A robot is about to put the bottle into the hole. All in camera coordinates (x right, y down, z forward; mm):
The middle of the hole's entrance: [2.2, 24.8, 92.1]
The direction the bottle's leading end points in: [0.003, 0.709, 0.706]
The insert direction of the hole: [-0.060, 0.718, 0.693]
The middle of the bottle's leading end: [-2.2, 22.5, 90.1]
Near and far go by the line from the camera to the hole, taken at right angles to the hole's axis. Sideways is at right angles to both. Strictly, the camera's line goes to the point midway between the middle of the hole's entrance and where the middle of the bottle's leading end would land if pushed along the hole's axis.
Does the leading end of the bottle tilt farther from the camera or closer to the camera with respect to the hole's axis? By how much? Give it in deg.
farther, 1°
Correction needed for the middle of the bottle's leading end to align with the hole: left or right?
right
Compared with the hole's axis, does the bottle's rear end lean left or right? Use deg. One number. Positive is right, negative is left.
-4
